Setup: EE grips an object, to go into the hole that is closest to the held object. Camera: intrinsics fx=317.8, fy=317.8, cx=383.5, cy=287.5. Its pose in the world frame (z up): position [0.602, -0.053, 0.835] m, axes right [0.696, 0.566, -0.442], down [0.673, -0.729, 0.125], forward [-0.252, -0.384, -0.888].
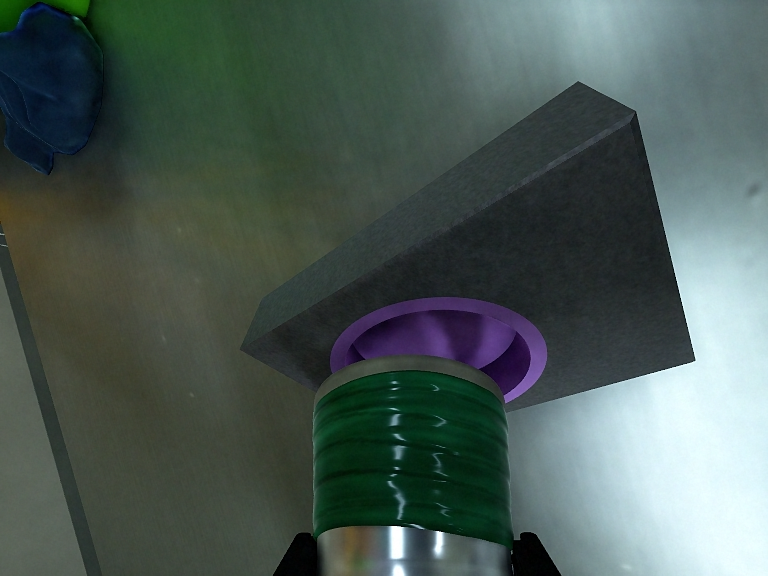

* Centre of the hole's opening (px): [435, 371]
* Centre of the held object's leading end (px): [407, 408]
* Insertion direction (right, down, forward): [0.03, -0.69, 0.73]
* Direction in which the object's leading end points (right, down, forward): [0.04, -0.67, 0.74]
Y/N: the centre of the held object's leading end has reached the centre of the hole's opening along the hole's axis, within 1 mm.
No
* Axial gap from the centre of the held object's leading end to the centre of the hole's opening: 0.0116 m
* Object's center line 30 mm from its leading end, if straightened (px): [410, 527]
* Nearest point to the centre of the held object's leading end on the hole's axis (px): [438, 404]
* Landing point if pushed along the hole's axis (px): [407, 375]
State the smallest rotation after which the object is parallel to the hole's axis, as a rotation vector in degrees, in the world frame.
[1, 1, 0]
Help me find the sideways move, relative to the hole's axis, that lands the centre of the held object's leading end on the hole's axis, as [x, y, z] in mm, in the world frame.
[5.5, 7.4, -2.2]
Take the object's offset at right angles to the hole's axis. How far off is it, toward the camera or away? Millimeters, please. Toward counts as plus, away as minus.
-2.0 mm
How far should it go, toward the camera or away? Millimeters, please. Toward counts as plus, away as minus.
+2.0 mm
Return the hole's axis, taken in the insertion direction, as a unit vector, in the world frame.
[-0.62, 0.24, -0.75]
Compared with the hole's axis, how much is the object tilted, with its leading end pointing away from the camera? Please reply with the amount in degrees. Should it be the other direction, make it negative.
1
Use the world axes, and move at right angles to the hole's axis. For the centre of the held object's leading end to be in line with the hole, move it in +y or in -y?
+y
